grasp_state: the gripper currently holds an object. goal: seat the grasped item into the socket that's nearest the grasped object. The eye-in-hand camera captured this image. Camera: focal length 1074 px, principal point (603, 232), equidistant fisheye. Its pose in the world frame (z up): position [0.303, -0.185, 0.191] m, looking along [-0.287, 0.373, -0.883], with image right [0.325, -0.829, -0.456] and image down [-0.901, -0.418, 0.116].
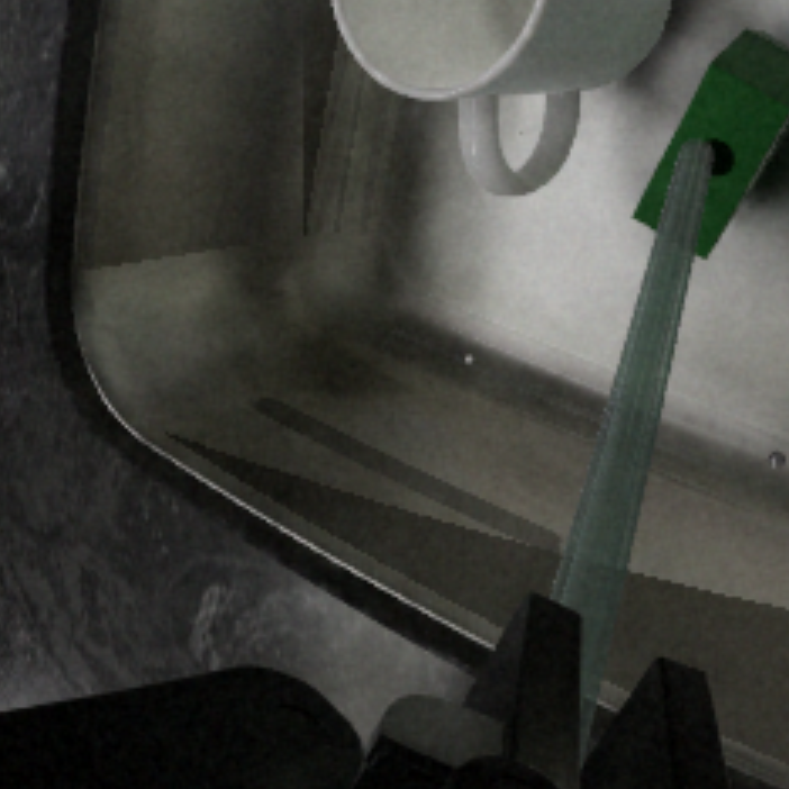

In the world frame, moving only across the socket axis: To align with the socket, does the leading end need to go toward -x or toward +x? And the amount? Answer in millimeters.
0.6 mm -x
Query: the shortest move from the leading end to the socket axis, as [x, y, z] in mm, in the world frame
[-0.6, -4.5, -1.0]
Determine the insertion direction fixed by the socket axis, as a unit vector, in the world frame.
[0.22, 0.19, -0.96]
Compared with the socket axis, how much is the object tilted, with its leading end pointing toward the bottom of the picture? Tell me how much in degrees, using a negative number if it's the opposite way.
-1.5
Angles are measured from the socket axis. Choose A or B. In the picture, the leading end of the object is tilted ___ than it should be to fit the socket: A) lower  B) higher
B
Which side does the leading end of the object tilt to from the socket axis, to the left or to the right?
left
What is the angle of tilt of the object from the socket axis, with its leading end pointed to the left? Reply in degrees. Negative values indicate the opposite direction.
10.8
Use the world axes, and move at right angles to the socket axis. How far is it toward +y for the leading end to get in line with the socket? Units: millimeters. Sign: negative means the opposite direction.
-4.5
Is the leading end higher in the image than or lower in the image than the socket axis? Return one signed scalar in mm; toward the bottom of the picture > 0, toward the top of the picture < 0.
-1.8
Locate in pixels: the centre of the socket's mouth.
(715, 158)
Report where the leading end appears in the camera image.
(696, 155)
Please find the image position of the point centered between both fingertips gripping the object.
(573, 697)
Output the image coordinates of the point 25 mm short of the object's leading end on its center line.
(687, 191)
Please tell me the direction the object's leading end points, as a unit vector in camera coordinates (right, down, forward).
[0.17, -0.44, 0.88]
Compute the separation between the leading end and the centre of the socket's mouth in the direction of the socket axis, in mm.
4.4
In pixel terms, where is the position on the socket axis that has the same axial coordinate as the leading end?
(711, 163)
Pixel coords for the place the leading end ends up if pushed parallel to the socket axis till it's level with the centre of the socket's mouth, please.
(700, 150)
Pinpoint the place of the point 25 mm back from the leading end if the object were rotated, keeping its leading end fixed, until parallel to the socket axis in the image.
(669, 187)
